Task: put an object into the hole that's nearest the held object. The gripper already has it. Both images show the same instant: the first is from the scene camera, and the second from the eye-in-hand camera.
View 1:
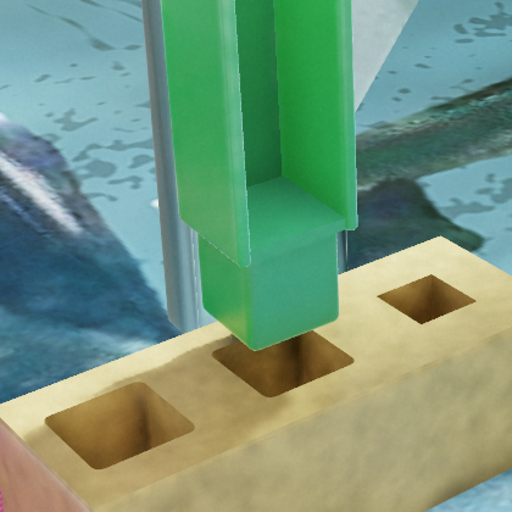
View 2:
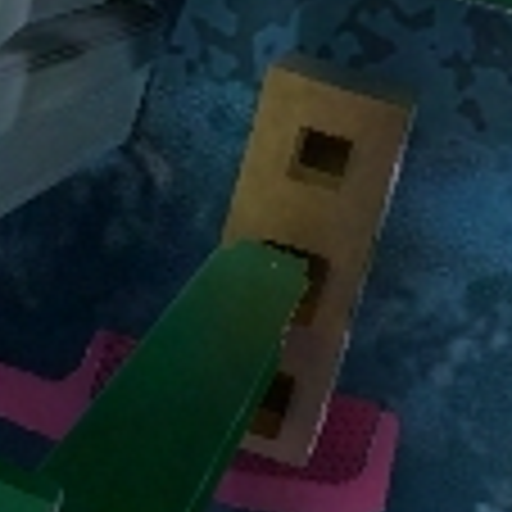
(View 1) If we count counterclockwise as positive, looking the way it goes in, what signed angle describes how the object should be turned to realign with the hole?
2.8°
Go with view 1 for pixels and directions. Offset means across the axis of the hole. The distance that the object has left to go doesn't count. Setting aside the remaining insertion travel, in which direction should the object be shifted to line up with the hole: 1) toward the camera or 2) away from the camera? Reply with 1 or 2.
1
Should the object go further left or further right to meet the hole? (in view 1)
right
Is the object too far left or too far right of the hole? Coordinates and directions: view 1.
left
